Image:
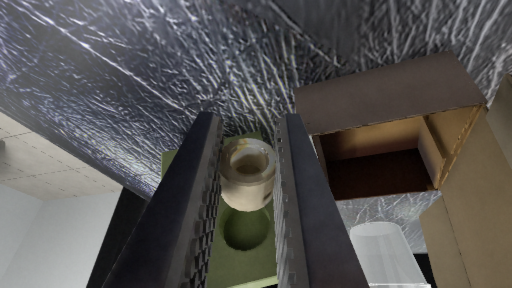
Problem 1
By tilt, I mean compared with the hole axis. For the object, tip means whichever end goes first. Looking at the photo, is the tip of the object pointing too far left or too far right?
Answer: It's pointing too far left.

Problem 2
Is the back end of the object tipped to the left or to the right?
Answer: right

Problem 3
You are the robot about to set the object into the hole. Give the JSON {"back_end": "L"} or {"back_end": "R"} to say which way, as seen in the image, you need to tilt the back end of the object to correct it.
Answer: {"back_end": "L"}

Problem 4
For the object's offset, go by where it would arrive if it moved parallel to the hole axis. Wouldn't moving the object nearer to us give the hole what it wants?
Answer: Yes

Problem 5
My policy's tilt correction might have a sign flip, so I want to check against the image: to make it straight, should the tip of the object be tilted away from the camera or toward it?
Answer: The tip should be tilted away from the camera.

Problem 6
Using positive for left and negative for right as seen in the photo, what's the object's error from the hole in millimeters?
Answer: -5.7 mm

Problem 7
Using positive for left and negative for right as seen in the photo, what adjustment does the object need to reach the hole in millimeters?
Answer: +5.7 mm
